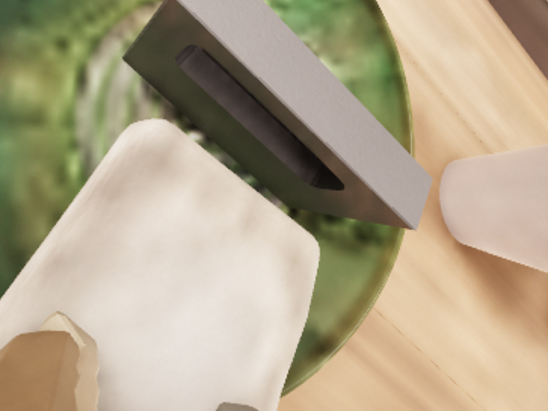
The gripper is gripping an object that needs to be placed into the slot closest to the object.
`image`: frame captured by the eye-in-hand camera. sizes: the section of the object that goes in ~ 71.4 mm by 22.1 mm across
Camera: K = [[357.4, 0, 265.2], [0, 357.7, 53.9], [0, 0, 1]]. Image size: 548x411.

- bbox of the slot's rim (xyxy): [176, 45, 343, 190]
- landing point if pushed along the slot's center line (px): [274, 125]
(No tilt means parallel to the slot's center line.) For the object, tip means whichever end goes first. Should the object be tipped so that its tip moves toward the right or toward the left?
Its tip should move toward the right.
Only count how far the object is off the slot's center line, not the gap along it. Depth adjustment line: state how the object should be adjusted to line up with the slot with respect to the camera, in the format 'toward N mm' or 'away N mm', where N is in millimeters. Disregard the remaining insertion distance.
away 5.7 mm
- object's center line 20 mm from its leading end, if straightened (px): [196, 248]
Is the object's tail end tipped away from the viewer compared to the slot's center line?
no
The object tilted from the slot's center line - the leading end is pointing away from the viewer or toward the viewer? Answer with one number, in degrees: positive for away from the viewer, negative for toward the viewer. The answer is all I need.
2.1
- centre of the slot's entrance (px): [260, 124]
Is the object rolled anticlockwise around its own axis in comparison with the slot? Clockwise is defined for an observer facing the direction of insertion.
no
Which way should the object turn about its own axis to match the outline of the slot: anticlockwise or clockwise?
anticlockwise
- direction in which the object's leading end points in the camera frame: [0.41, -0.72, 0.56]
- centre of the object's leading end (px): [237, 183]
